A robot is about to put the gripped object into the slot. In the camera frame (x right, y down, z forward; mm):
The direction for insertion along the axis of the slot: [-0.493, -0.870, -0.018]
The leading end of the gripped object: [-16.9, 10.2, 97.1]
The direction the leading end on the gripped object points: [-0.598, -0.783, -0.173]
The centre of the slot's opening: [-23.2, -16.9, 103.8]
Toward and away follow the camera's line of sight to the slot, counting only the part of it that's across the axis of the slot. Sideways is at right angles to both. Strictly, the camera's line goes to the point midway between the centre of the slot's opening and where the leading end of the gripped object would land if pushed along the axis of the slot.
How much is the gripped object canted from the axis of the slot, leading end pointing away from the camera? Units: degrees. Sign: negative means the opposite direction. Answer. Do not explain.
-8
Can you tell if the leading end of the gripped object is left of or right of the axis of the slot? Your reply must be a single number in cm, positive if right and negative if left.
-0.89
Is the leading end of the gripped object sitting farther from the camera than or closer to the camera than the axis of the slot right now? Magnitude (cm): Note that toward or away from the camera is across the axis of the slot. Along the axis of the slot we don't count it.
0.59 cm closer
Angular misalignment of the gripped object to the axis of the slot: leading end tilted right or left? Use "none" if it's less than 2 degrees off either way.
Left
